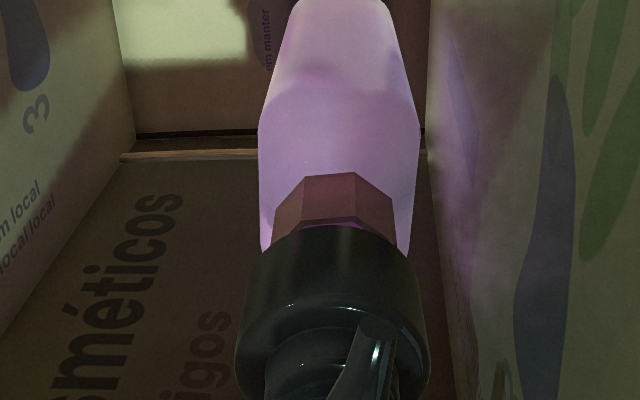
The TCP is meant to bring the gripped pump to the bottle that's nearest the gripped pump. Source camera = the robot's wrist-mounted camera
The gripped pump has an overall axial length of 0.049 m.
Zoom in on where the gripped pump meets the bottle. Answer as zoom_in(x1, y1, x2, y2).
zoom_in(160, 120, 440, 400)
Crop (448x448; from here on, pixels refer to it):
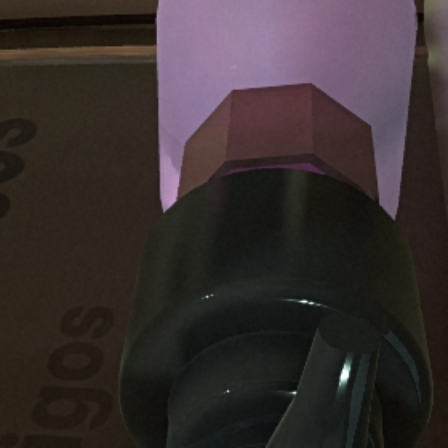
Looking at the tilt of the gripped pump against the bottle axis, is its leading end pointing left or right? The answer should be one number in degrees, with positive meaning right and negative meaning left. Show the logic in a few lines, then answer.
Leading end at (276, 284)
20 mm back along its center line: (275, 395)
If it were straight, that would be at (274, 396)
The difference has a component of 0.9 px right
At about 8.92 px/mm, that's 0.9 / 8.92 = 0.1 mm
Its rear end leans asin(0.1 / 20) = 0° that way
=> 0
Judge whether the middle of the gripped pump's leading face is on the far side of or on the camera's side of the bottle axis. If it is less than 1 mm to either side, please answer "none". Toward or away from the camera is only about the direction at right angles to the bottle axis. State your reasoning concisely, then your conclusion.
Leading end at (276, 284), bottle at (280, 243)
Gap along the axis ≈ 11.1 mm
Pushed straight on, it lands at (276, 233)
Its miss has a component of 10.2 px towards the camera
Scale that way ≈ 5.97 px/mm
Offset = 10.2 / 5.97 = 1.7 mm
=> Camera's side
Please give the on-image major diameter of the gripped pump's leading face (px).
276
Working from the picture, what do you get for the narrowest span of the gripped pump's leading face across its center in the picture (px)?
218
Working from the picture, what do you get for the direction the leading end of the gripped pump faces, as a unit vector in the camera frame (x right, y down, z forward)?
[0.02, -0.51, 0.86]
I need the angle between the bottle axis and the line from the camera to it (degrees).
36
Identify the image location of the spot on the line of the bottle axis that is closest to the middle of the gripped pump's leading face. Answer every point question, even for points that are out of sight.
(279, 295)
